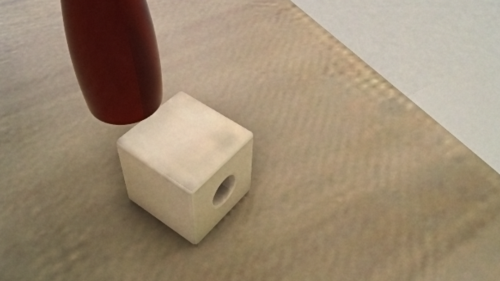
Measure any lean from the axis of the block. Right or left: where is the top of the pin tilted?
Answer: left

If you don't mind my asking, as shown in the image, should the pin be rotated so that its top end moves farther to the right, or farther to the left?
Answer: Its top end should move 3° farther to the right.

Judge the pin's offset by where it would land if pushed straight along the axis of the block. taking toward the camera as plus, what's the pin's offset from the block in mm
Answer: +8.1 mm

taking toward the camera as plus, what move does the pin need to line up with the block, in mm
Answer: -8.1 mm

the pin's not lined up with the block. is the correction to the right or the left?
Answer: to the right

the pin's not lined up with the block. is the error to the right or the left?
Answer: to the left

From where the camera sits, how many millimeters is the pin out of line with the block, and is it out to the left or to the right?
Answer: 14.5 mm, to the left

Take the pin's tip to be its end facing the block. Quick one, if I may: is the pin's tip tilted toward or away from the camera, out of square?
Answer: Toward

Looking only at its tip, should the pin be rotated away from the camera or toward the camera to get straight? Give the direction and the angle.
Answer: Away from the camera, 2°

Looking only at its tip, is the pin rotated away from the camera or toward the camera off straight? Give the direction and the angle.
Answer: Toward the camera, 2°
